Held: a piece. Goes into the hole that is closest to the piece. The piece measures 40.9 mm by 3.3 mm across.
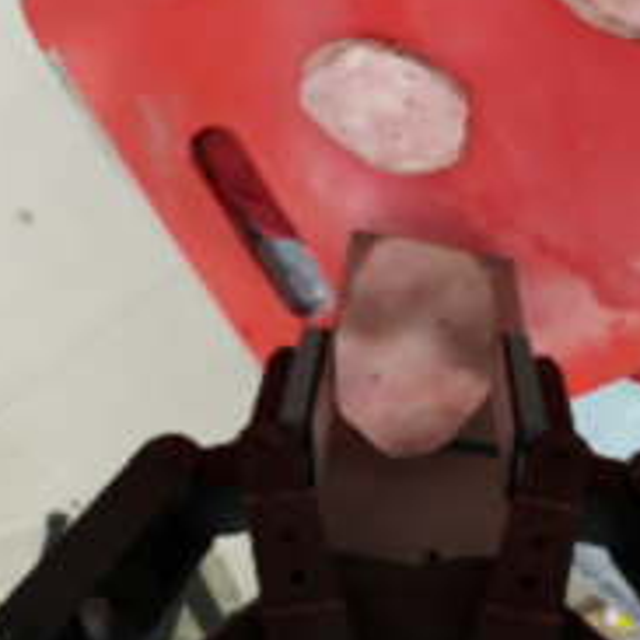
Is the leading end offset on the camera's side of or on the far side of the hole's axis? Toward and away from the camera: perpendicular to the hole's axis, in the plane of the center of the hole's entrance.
Camera's side
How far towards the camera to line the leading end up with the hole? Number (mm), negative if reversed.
-10.3
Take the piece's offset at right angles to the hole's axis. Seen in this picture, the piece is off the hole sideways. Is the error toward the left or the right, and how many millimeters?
Toward the left, 2.0 mm
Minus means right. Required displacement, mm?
-2.0 mm
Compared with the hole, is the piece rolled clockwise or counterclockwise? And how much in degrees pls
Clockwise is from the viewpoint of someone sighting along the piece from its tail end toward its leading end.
Counterclockwise, 20°
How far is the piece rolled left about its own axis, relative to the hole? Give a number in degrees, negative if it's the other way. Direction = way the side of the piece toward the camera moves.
-20
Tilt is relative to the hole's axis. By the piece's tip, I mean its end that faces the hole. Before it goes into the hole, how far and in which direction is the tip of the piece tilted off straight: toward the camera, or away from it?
3° away from the camera
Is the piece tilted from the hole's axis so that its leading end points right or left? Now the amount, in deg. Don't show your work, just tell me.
Right, 13°
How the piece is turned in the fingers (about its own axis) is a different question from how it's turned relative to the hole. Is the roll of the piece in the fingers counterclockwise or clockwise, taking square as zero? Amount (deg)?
Counterclockwise, 19°
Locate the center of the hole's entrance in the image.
(431, 441)
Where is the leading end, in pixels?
(420, 452)
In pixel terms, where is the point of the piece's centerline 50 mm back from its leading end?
(412, 287)
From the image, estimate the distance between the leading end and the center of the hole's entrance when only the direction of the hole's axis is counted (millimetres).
4.1 mm
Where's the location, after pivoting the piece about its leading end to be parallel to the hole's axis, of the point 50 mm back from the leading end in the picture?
(462, 290)
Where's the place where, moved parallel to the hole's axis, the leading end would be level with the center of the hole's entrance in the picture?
(417, 463)
